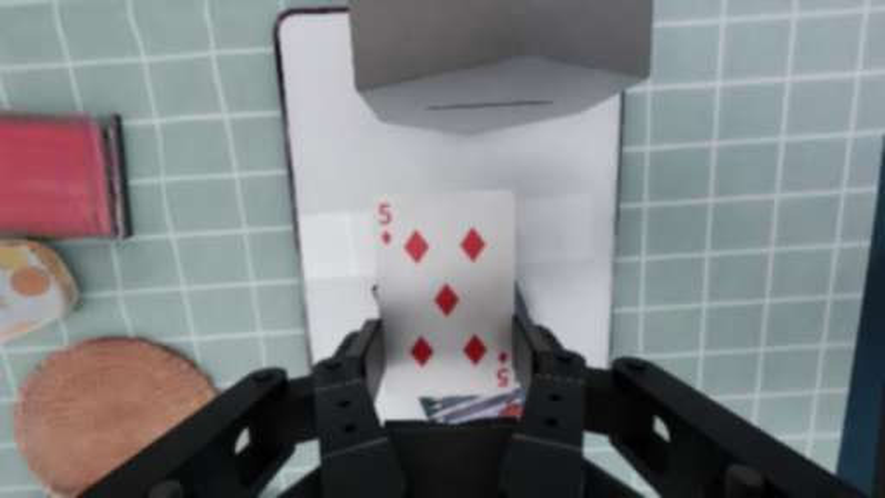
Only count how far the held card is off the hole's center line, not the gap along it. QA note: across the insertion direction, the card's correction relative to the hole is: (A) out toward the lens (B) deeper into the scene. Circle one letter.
B

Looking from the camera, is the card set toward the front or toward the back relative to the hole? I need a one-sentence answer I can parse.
It is set toward the front.

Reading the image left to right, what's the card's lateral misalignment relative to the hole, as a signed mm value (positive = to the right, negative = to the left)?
-20 mm

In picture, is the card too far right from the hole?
No

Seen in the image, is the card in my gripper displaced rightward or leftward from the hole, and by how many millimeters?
Leftward, 20 mm
